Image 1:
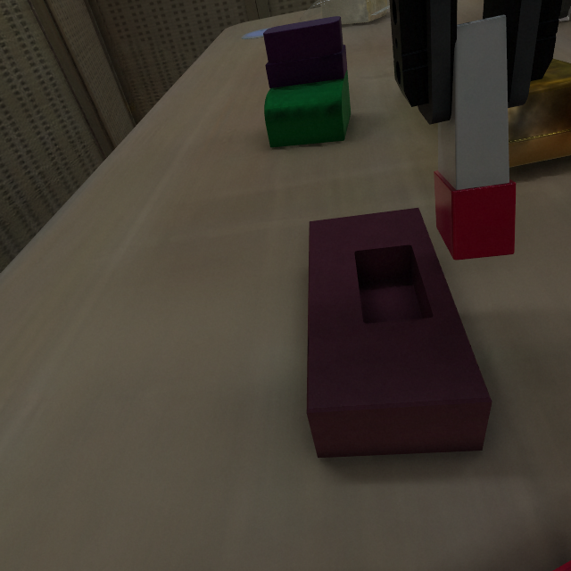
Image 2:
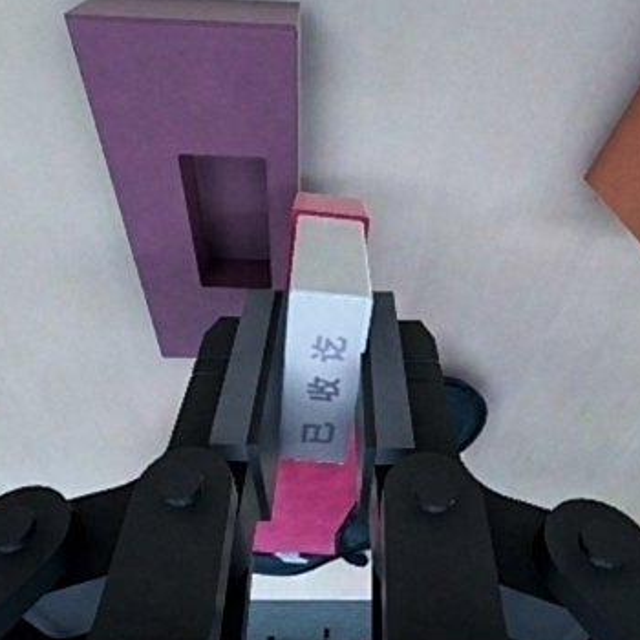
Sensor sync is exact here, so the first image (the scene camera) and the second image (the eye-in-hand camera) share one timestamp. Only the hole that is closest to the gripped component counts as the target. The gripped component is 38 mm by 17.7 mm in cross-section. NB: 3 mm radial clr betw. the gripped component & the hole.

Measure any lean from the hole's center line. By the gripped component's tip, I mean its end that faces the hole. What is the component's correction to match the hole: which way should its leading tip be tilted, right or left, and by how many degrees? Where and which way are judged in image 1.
Left, 4.7 degrees

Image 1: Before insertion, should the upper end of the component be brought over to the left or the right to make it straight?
right

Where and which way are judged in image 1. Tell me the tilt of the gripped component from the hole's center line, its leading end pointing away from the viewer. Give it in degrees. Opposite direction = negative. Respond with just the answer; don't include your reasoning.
-16.0

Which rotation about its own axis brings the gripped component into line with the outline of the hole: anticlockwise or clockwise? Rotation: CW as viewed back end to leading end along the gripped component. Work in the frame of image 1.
Anticlockwise

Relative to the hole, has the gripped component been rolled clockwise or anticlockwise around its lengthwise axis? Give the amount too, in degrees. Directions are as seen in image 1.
Clockwise, 4.0°

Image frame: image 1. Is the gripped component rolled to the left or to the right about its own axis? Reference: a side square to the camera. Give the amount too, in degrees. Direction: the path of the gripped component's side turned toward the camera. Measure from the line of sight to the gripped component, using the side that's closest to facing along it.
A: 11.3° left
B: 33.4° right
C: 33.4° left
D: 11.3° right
D

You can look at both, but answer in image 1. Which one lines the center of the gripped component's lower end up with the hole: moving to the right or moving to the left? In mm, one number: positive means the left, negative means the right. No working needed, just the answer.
27.5

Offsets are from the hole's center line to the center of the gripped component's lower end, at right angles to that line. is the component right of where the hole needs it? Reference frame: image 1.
yes

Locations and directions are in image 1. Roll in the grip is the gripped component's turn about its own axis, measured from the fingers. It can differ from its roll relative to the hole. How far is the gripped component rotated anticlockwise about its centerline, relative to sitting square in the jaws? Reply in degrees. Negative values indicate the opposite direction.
-5.8

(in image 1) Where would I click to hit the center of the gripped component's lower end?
(470, 239)

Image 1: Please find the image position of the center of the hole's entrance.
(389, 280)

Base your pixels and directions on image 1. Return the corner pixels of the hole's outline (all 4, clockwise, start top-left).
(354, 251), (411, 244), (433, 317), (363, 323)

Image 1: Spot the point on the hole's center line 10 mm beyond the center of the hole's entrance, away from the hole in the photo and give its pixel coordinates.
(388, 259)

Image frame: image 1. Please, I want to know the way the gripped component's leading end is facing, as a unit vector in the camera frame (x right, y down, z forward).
[0.17, 0.91, 0.37]

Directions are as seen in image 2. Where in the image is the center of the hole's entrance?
(229, 229)

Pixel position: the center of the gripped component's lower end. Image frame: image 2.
(323, 265)

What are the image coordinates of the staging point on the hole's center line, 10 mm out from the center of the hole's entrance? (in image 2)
(225, 247)

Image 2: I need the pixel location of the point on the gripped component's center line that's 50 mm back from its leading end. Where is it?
(321, 345)

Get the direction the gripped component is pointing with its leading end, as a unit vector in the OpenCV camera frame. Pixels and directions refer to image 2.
[0.00, -0.49, 0.87]

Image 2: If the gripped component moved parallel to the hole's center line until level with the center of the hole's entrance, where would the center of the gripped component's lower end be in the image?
(322, 235)

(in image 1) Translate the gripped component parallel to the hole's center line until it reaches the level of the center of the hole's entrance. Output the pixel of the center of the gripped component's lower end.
(466, 274)
